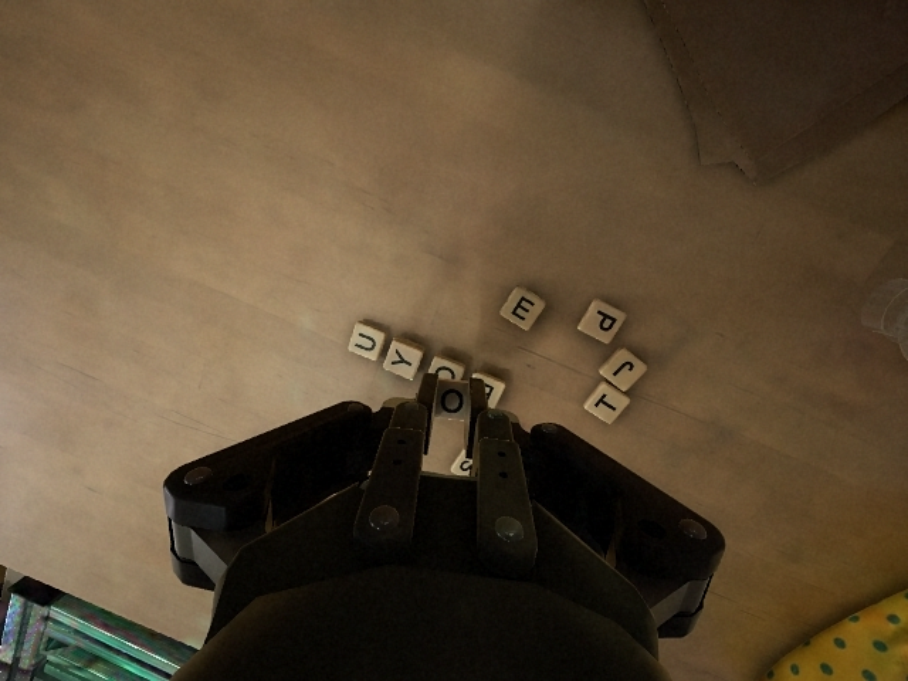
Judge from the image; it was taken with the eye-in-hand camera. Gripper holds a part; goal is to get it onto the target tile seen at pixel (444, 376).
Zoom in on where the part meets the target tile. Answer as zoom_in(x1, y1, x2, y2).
zoom_in(370, 300, 520, 450)
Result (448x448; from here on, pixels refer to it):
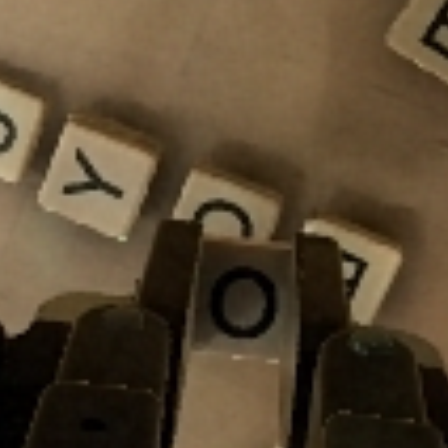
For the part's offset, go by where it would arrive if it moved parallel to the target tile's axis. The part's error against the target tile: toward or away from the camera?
Toward
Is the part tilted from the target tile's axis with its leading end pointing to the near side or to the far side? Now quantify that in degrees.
9 deg to the far side
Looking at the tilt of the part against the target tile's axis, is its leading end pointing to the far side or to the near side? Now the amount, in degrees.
9 deg to the far side
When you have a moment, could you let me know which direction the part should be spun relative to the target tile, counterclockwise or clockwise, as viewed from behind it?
Clockwise
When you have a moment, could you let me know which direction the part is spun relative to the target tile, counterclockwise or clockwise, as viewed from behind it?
Counterclockwise
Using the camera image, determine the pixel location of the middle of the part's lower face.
(243, 294)
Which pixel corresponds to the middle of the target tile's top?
(220, 228)
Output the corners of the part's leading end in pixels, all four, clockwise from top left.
(191, 231), (307, 244), (294, 357), (180, 344)
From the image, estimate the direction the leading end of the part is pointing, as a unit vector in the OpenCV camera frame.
[0.05, -0.11, 0.99]
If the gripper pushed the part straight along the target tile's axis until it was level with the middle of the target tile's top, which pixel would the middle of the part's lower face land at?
(261, 228)
